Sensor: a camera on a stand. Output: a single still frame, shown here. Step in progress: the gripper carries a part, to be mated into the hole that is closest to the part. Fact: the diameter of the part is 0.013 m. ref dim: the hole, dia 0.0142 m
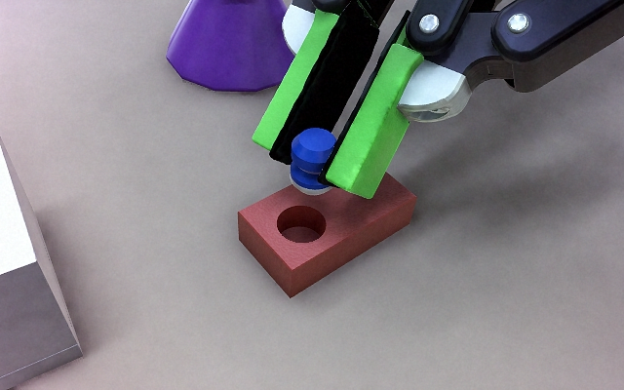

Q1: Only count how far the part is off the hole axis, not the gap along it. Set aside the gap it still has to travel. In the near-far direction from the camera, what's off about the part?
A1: It's too far from the camera.

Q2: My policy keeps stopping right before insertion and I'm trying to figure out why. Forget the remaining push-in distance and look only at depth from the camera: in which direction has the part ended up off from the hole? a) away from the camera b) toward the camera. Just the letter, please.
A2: a
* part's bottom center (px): (312, 183)
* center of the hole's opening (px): (301, 223)
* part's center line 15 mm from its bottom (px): (316, 142)
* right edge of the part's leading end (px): (333, 185)
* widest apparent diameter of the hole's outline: 50 px
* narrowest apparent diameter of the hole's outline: 37 px
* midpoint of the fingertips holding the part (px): (316, 168)
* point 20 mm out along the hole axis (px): (305, 173)
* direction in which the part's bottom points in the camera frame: [-0.07, 0.70, 0.71]

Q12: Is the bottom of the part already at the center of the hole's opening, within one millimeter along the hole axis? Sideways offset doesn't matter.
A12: no
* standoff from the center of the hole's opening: 10.7 mm
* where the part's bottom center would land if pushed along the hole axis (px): (310, 209)
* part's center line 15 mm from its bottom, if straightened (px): (316, 142)
